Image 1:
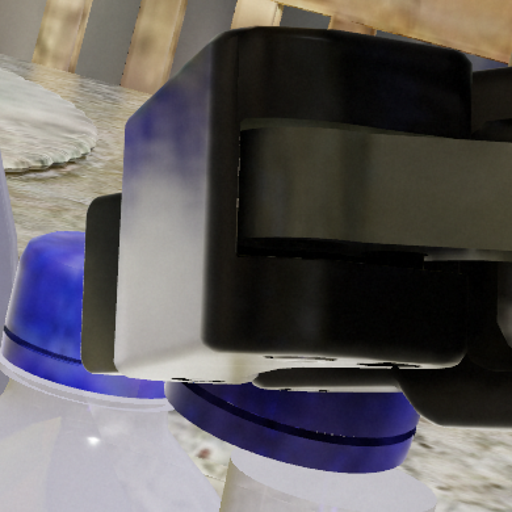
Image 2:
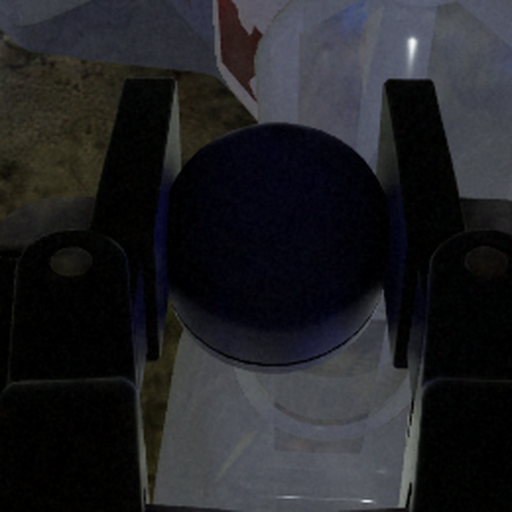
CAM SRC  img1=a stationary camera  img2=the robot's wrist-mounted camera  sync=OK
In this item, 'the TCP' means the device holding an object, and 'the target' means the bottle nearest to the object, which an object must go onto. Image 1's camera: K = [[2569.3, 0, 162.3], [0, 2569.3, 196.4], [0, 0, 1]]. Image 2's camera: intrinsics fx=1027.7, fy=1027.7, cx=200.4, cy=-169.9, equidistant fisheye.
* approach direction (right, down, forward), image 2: [0.05, 0.81, 0.58]

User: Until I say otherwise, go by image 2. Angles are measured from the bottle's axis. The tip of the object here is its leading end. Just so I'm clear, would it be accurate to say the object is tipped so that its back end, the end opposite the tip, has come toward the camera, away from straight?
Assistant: Yes
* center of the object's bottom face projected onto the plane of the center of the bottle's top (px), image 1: [273, 472]

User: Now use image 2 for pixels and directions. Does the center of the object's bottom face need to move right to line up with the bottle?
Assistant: yes
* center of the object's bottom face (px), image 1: [285, 419]
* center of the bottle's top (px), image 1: [333, 476]
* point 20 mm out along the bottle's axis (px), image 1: [369, 321]
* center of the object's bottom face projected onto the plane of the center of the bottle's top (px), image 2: [275, 296]
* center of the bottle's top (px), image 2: [336, 298]
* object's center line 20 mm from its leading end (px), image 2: [275, 211]
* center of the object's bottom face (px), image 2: [275, 274]

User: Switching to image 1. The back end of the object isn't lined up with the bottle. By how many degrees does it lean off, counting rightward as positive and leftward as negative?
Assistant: +3.5°

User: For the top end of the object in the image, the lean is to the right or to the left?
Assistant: right
